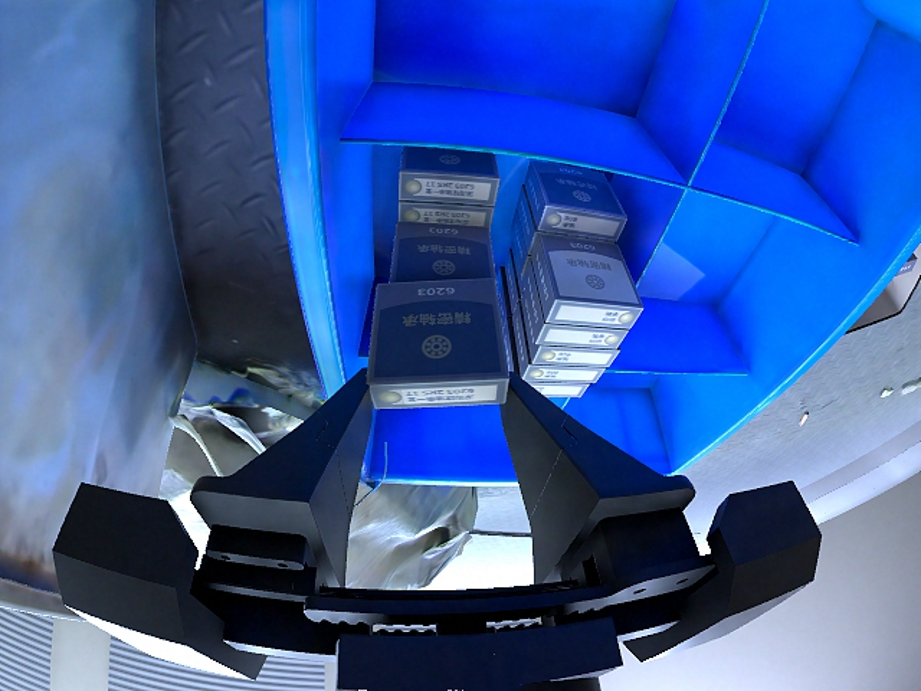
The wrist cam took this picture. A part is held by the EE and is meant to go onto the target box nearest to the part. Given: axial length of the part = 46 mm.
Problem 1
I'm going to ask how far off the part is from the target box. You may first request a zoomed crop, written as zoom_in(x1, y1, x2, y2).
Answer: zoom_in(330, 110, 640, 420)
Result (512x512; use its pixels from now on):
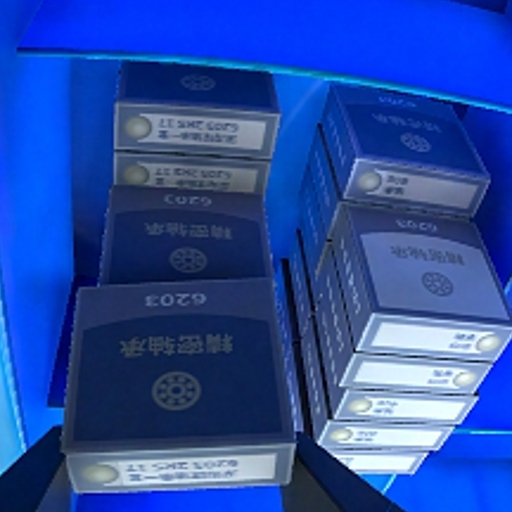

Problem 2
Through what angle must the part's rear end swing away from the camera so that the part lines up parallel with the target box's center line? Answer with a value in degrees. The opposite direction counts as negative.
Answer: 1

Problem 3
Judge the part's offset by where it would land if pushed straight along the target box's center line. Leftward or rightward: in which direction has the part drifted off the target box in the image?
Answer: Leftward

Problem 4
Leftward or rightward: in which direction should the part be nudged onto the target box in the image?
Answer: Rightward

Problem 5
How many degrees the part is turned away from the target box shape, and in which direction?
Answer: 8° counterclockwise

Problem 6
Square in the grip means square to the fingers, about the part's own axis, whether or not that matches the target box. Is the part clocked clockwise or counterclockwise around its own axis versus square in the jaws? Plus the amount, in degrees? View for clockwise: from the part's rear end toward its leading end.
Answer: counterclockwise, 7°

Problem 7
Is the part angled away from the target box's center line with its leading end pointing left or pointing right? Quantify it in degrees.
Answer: left, 1°
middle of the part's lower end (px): [176, 305]
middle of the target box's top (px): [191, 171]
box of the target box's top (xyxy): [112, 152, 271, 194]
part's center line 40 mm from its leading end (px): [179, 447]
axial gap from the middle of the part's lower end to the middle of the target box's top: 0.0515 m
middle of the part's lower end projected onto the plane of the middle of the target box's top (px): [176, 177]
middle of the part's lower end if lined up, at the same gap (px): [194, 298]
